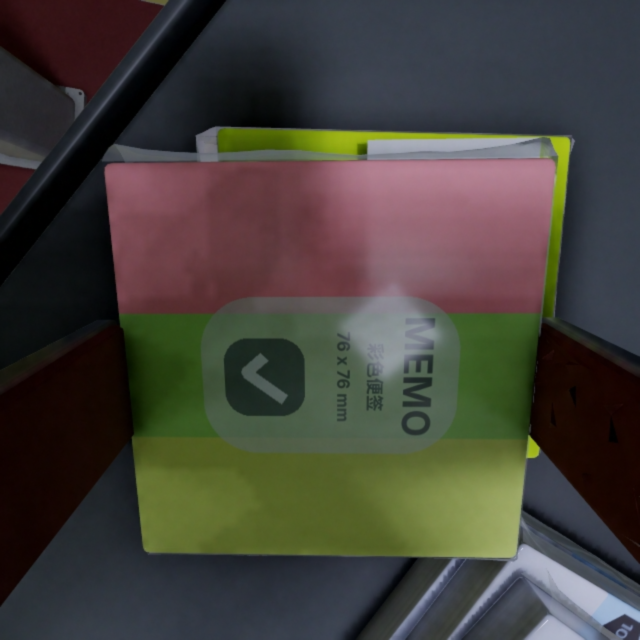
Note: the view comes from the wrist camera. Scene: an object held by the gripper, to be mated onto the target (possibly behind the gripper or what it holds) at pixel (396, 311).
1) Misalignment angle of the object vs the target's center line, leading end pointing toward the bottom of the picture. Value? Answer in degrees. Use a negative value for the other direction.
-1
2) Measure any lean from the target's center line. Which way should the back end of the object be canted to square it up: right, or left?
It should be canted right.
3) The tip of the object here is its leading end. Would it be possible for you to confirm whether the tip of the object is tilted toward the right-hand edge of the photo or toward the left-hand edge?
It is tilted toward the right-hand edge.
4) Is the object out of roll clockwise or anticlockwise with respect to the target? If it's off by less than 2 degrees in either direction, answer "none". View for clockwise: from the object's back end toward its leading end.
none
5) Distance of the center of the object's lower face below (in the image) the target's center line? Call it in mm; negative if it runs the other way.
10.5
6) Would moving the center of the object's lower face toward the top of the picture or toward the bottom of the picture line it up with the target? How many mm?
Up, 10.5 mm
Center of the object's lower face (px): (330, 365)
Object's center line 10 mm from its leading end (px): (330, 380)
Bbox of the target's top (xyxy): [211, 123, 576, 476]
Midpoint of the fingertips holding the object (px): (327, 373)
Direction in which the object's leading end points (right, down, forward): [0.03, -0.18, 0.98]
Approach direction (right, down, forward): [-0.09, -0.17, 0.98]
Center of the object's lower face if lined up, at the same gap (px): (405, 315)
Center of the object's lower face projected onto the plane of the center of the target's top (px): (327, 357)
